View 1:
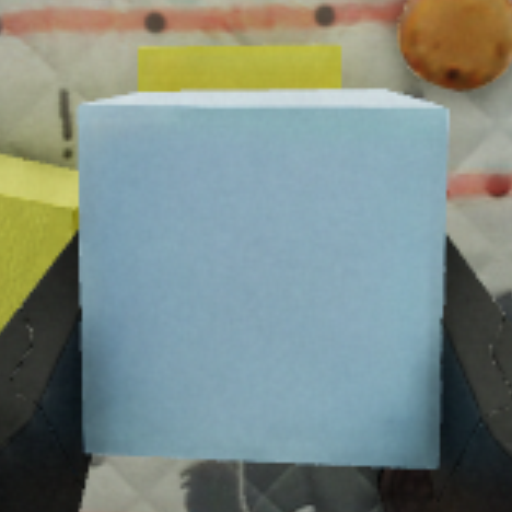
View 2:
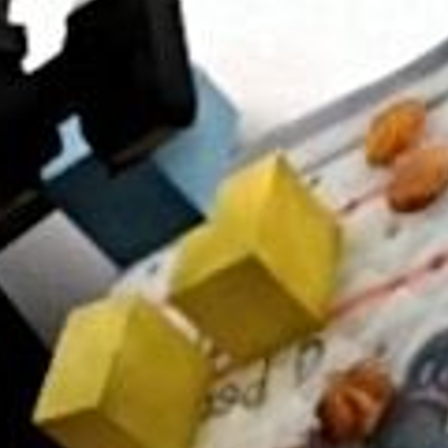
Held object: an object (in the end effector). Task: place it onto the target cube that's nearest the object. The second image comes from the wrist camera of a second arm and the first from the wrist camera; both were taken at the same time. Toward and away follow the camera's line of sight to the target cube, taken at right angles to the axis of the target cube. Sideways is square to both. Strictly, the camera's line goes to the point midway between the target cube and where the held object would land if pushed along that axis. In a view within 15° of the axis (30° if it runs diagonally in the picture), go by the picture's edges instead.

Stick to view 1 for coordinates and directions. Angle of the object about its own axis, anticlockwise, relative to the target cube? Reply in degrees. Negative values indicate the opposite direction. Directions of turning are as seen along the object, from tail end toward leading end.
0.1

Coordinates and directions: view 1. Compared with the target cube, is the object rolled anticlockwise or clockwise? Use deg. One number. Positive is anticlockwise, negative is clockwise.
0.1

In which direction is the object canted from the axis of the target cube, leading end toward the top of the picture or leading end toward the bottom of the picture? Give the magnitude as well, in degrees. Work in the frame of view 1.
1.5° up

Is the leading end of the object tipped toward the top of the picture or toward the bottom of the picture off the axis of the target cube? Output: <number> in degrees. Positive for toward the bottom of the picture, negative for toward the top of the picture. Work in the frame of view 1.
-1.5

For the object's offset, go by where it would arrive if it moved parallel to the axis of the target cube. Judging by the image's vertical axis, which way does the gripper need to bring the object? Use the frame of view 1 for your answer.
Up

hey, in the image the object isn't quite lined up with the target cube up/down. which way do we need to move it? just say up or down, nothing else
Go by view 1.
up
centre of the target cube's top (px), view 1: (238, 146)
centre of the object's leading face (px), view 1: (262, 211)
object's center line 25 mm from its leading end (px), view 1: (261, 236)
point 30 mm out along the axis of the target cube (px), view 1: (234, 157)
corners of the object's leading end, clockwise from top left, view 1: (139, 90), (386, 89), (383, 331), (143, 327)
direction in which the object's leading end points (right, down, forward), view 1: [0.05, -0.08, 1.00]
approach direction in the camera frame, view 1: [0.05, -0.06, 1.00]
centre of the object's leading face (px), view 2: (180, 192)
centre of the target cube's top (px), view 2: (220, 223)
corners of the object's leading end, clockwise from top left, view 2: (151, 166), (241, 113), (213, 221), (121, 274)
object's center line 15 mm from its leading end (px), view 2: (159, 170)
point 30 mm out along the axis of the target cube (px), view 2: (181, 181)
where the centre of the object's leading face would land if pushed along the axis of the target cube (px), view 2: (225, 240)
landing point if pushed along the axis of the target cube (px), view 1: (262, 189)

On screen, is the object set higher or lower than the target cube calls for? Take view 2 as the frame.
lower

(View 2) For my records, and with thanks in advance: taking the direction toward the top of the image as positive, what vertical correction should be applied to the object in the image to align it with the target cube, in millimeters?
+3.6 mm
